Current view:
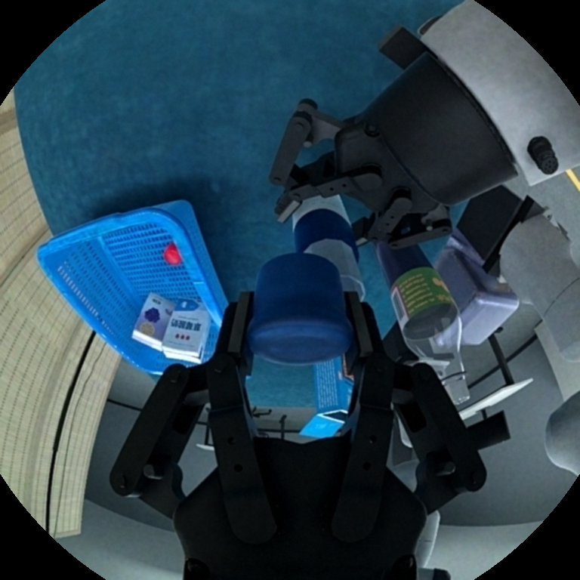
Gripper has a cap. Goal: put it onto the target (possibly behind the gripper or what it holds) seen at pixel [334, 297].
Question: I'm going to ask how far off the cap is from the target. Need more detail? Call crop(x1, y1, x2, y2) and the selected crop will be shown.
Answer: crop(140, 160, 390, 410)
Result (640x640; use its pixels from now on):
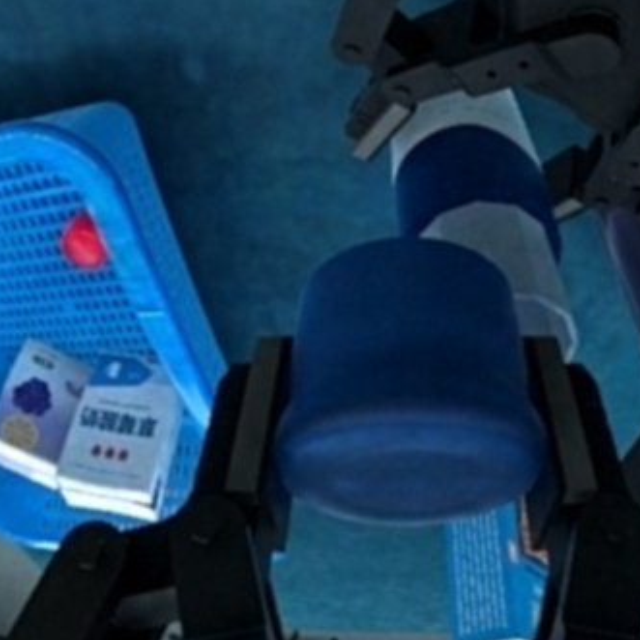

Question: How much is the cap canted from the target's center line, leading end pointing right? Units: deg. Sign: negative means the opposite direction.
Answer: 1

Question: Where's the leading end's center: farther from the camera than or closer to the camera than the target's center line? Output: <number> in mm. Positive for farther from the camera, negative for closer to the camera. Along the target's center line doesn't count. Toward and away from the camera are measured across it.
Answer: -21.7

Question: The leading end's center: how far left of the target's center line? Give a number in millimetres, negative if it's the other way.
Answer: 19.4

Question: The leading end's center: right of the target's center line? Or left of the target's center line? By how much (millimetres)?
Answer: Left, 19.4 mm

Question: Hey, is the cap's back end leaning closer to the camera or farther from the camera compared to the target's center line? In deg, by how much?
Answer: Farther, 6°

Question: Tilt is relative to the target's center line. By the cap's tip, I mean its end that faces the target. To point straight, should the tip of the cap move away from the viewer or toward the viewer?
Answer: away

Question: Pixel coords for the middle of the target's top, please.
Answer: [498, 352]

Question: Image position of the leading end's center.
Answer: [407, 315]

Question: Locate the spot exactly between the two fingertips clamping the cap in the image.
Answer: [407, 383]

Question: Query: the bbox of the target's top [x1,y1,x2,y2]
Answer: [416, 292, 578, 400]

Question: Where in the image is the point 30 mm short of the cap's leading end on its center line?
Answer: [409, 444]

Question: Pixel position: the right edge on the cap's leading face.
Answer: [515, 304]

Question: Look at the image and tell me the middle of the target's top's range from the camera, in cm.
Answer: 14.6 cm

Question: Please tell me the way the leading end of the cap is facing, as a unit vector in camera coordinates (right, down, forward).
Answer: [0.00, -0.80, 0.61]

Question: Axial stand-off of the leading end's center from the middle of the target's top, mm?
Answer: 5.8 mm

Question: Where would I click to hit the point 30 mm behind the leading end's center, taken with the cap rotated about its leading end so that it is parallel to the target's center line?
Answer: [411, 435]

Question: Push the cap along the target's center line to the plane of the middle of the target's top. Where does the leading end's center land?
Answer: [406, 296]
